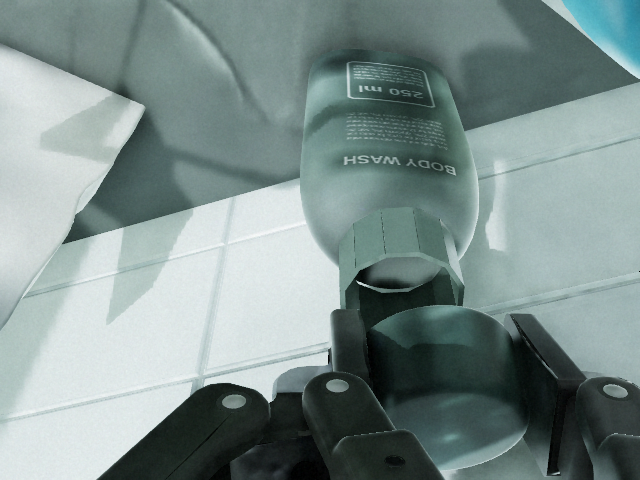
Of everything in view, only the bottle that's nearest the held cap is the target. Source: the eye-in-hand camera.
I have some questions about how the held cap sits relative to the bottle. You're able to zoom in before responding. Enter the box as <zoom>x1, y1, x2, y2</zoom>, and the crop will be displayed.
<zoom>280, 150, 610, 480</zoom>
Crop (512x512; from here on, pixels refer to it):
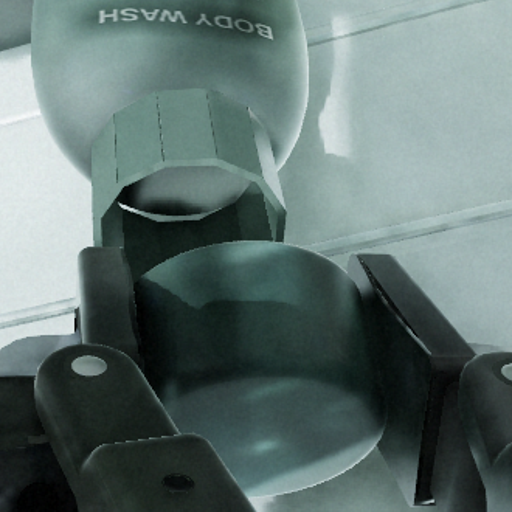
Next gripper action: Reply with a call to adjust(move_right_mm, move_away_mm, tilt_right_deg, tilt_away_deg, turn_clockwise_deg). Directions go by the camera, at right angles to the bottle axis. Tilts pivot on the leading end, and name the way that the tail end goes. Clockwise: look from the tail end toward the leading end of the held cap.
adjust(-5.9, -2.9, 1, -5, 0)
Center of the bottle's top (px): [188, 233]
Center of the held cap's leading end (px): [237, 308]
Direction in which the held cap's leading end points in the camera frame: [0.00, -0.68, 0.74]
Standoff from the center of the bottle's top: 15.6 mm
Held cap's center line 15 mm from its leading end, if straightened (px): [250, 384]
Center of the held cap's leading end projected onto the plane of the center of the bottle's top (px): [225, 241]
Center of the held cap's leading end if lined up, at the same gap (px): [197, 301]
